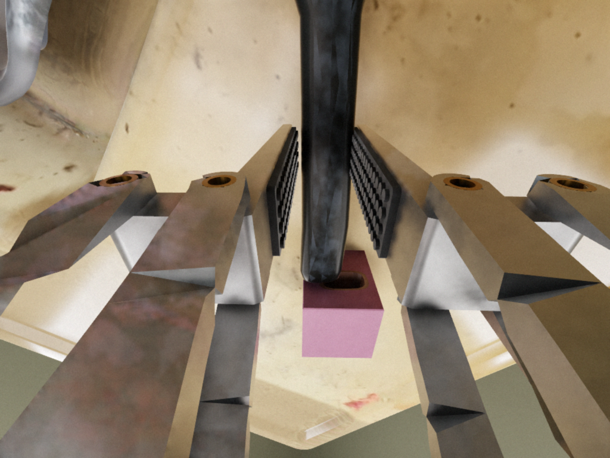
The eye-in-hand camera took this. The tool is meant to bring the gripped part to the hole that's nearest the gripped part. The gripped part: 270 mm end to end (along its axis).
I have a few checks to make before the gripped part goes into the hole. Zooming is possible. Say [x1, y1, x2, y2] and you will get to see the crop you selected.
[260, 100, 470, 310]
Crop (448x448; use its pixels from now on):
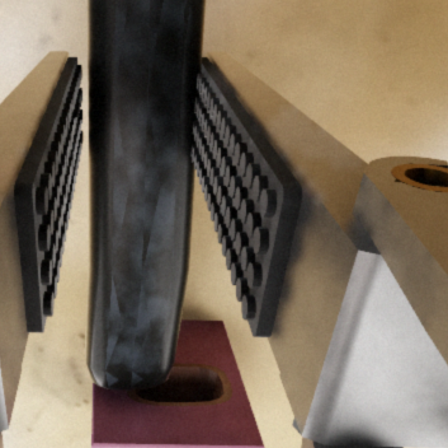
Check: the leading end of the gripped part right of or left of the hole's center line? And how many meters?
left, 0.0147 m
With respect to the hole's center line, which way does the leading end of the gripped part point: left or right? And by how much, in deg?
right, 1°
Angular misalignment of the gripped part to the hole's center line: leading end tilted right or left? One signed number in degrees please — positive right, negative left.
1
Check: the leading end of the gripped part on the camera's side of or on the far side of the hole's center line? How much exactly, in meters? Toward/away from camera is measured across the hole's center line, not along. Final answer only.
camera's side, 0.0031 m
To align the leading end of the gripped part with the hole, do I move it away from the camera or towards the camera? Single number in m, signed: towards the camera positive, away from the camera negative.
-0.0031
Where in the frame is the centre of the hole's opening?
[177, 383]
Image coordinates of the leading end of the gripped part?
[128, 381]
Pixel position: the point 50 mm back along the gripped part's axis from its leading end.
[134, 229]
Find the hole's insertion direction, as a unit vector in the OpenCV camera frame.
[-0.01, 0.85, 0.52]
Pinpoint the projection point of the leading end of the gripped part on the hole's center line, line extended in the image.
[178, 379]
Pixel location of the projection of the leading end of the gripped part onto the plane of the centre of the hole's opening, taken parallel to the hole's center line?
[128, 385]
